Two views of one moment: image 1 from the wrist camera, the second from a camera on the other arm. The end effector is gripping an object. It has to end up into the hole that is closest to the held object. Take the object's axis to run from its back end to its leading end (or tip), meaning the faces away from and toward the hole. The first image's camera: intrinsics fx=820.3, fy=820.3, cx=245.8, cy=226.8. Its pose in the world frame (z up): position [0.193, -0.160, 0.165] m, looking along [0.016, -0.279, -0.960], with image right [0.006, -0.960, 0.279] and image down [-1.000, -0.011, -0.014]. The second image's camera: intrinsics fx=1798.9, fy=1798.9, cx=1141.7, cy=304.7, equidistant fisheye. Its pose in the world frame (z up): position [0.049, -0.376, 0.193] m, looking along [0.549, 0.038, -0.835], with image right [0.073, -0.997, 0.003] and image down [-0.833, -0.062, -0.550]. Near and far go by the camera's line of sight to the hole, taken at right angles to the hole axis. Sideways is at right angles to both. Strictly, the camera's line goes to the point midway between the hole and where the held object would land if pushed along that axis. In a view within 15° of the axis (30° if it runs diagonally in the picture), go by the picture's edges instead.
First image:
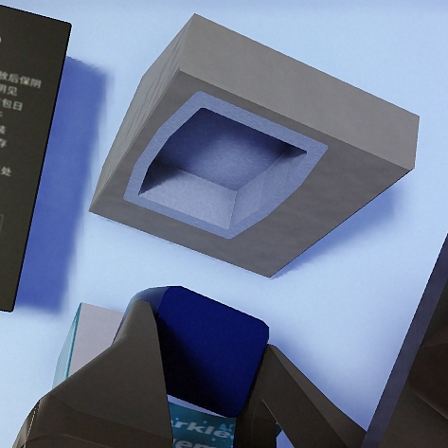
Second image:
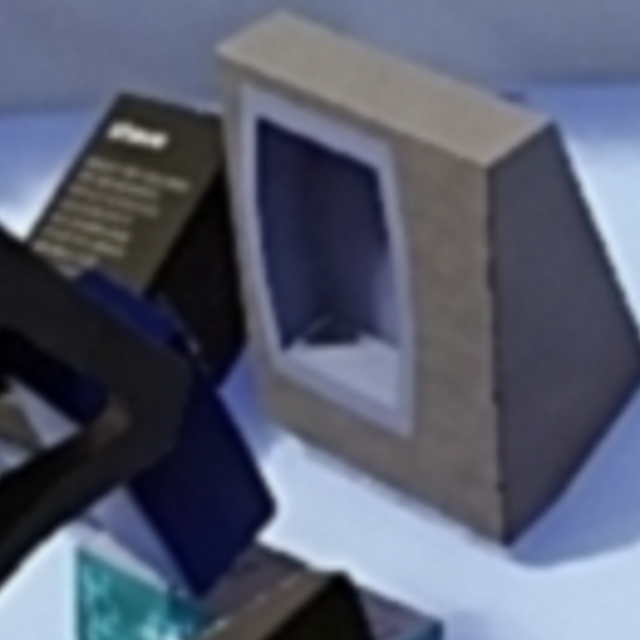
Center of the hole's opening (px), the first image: (216, 175)
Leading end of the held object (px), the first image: (196, 308)
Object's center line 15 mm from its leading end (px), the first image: (175, 363)
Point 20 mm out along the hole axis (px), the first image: (201, 236)
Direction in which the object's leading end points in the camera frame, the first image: [0.34, -0.90, 0.25]
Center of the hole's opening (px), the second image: (325, 266)
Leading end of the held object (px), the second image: (188, 389)
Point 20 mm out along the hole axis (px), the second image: (251, 320)
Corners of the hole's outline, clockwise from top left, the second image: (247, 110), (387, 172), (405, 415), (273, 347)
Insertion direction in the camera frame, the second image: [0.36, -0.49, 0.80]
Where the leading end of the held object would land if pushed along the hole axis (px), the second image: (339, 276)
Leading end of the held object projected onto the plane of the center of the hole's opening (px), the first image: (225, 180)
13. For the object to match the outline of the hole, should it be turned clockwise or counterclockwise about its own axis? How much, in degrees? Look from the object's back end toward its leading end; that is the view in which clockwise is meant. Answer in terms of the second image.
Clockwise, 2°
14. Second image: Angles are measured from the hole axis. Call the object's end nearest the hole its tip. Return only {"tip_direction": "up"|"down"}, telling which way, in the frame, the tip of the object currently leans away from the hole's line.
{"tip_direction": "up"}
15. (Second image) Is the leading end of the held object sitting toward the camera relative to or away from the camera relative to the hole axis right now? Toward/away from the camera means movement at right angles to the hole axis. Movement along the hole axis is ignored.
Toward
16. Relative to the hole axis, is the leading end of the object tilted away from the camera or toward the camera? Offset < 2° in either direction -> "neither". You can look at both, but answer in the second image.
Toward
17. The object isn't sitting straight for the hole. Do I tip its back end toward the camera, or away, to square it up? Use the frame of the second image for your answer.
Toward
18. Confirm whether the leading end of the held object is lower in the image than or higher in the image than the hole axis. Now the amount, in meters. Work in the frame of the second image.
Lower, 0.003 m
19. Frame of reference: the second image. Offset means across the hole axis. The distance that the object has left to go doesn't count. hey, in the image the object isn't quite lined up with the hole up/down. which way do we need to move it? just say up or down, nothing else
up
